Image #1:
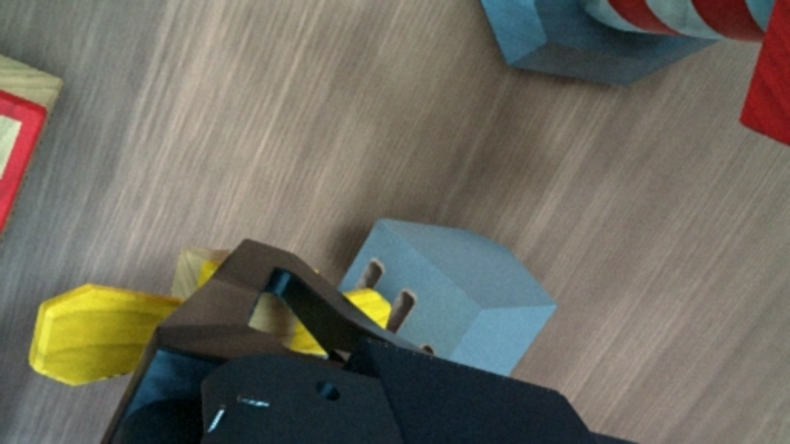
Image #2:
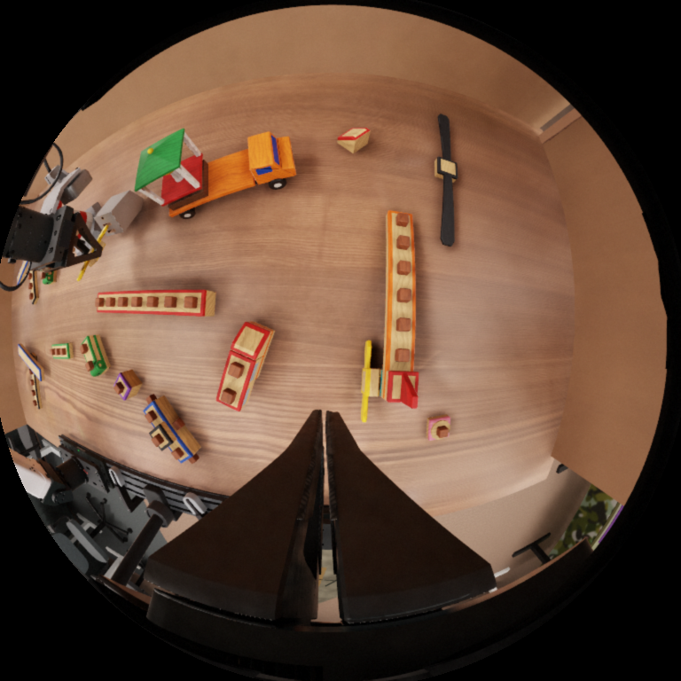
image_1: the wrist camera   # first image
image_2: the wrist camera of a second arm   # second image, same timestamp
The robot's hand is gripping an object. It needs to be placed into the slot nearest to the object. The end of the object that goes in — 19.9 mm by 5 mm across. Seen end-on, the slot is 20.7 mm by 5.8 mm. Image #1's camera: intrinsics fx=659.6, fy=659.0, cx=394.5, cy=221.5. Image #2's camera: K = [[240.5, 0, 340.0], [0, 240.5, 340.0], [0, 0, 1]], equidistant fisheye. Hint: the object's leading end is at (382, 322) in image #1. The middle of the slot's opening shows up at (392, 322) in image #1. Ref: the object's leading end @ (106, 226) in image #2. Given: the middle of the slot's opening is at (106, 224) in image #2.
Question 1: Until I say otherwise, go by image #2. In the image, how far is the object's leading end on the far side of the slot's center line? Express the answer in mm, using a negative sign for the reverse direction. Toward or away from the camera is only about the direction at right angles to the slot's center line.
0
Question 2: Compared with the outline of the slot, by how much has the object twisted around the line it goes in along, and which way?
Anticlockwise, 18°.
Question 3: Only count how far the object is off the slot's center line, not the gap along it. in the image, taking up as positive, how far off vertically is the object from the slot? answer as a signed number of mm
-2 mm
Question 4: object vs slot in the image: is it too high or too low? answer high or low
low
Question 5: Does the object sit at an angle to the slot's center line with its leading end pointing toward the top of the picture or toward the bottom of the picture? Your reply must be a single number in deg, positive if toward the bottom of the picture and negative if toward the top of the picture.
-4
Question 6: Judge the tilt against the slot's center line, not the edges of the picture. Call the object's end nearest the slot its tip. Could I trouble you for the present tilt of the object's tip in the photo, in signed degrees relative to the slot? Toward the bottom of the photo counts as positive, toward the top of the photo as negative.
-4°
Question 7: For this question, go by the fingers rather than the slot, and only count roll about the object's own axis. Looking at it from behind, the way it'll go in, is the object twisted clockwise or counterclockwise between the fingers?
counterclockwise
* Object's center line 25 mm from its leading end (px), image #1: (319, 325)
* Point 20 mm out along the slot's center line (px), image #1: (349, 325)
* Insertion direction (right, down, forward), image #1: [0.59, 0.08, 0.80]
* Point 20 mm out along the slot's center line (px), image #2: (100, 234)
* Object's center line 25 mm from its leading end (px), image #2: (99, 239)
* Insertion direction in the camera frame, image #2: [0.05, -0.91, 0.40]
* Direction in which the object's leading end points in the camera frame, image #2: [0.02, -0.94, 0.34]
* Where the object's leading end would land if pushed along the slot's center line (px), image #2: (107, 225)
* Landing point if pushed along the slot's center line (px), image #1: (387, 322)
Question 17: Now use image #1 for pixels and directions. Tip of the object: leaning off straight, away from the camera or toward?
Toward
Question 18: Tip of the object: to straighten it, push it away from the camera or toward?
Away
